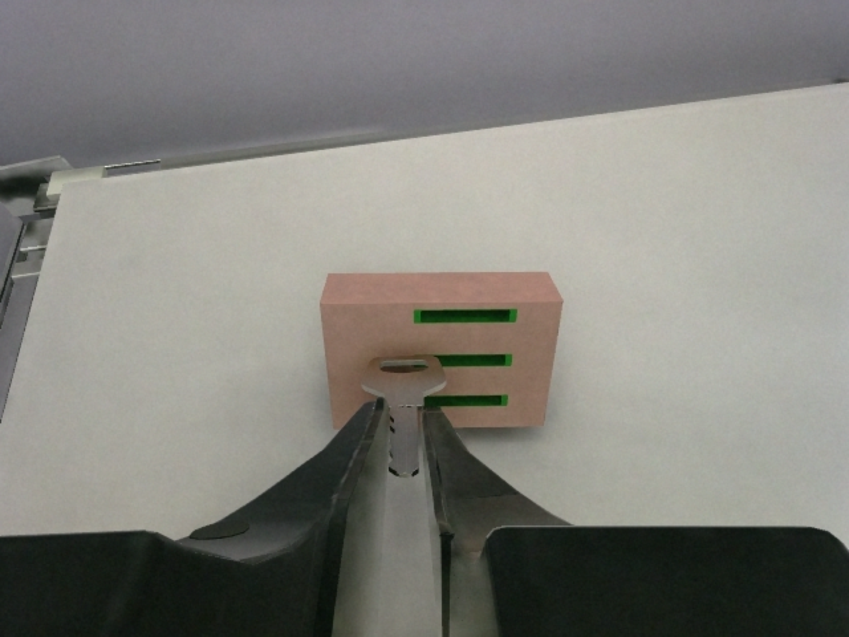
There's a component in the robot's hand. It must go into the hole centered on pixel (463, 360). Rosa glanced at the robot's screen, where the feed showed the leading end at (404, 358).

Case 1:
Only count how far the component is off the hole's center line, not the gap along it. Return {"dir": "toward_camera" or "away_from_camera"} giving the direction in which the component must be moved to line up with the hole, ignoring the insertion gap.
{"dir": "away_from_camera"}
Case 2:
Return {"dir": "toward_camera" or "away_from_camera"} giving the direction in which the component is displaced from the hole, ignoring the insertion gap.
{"dir": "toward_camera"}
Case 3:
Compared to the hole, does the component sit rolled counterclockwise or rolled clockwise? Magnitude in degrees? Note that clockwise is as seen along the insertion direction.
counterclockwise, 1.3 degrees
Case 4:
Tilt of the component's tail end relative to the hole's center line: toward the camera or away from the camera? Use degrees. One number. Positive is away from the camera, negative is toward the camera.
-1.3
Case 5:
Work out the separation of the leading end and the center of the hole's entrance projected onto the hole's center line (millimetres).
2.9 mm
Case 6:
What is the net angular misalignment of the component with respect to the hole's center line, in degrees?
1.3 degrees
